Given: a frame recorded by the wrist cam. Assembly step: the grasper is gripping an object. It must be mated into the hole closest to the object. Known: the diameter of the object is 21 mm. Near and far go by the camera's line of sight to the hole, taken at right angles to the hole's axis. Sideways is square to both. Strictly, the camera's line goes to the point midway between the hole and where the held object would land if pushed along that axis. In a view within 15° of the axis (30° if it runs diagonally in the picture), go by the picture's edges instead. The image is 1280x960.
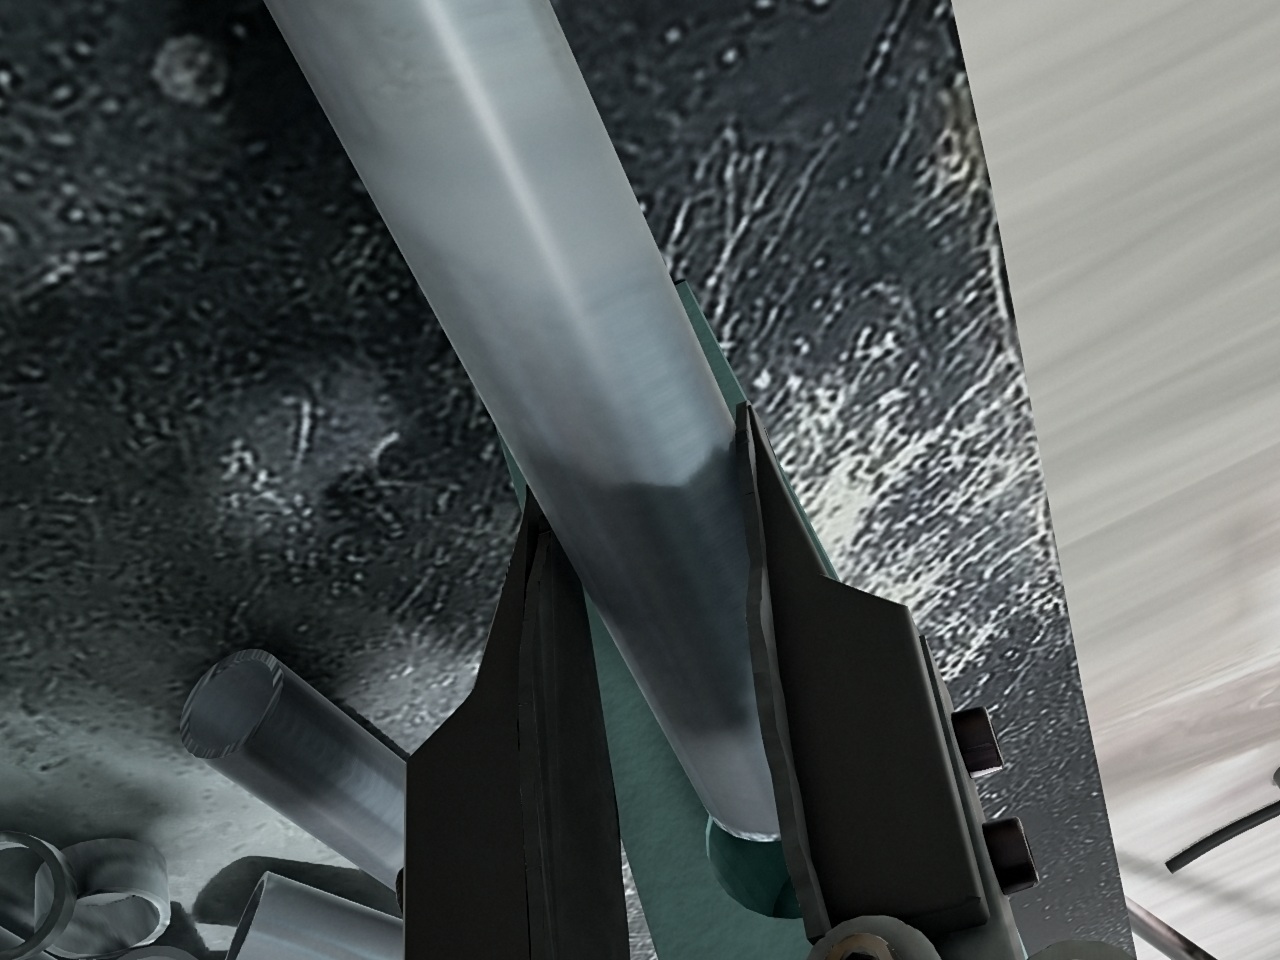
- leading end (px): (787, 768)
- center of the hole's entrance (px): (796, 826)
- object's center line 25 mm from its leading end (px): (710, 613)
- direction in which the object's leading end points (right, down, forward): [0.38, 0.77, 0.51]
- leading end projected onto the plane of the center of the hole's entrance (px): (793, 780)
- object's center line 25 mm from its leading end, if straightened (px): (723, 656)

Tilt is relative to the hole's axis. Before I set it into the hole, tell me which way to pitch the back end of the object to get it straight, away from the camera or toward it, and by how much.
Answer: Toward the camera by 14.9°

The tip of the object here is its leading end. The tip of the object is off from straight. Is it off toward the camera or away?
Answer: toward

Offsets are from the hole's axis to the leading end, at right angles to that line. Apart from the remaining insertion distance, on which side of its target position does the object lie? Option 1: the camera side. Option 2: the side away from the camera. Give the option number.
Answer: 2

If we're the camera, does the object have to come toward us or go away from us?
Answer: toward us
